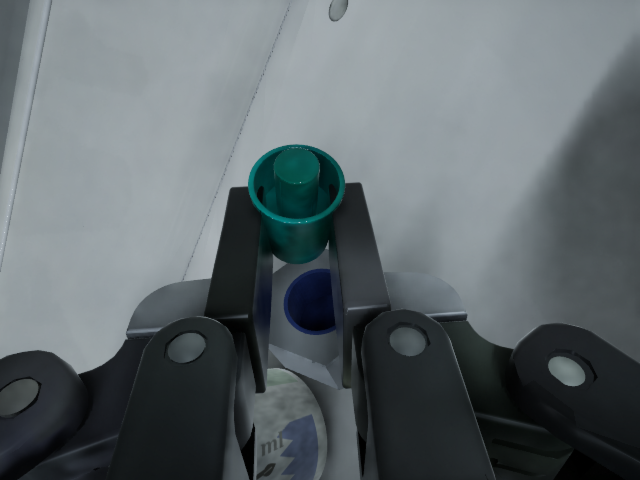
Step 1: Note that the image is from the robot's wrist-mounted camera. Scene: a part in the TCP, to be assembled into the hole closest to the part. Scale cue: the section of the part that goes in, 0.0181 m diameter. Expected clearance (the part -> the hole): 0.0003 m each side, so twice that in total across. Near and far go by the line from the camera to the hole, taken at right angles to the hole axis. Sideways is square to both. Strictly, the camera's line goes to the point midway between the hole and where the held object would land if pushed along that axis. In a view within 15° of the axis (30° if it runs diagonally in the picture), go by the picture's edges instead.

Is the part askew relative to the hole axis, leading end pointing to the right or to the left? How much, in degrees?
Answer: Left, 10°

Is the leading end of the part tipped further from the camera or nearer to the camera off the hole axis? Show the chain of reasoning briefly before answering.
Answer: Leading end at (297, 236)
20 mm back along its center line: (296, 189)
If it were straight, that would be at (274, 183)
The difference has a component of 11.8 px nearer to the camera
At about 3.68 px/mm, that's 11.8 / 3.68 = 3.2 mm
Its tail end leans asin(3.2 / 20) = 9° that way, so its leading end points further from the camera
So: Further

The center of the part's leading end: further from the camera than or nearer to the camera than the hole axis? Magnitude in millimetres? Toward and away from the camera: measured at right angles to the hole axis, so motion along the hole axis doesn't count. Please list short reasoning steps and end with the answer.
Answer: Leading end at (297, 236), hole at (318, 300)
Gap along the axis ≈ 29.1 mm
Pushed straight in, it lands at (319, 288)
Its miss has a component of 10.0 px further from the camera
Scale that way ≈ 3.02 px/mm
Offset = 10.0 / 3.02 = 3.3 mm
So: Further, 3.3 mm

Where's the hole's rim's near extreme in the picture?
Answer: (330, 327)

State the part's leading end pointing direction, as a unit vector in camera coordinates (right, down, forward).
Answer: [-0.04, 0.47, 0.88]
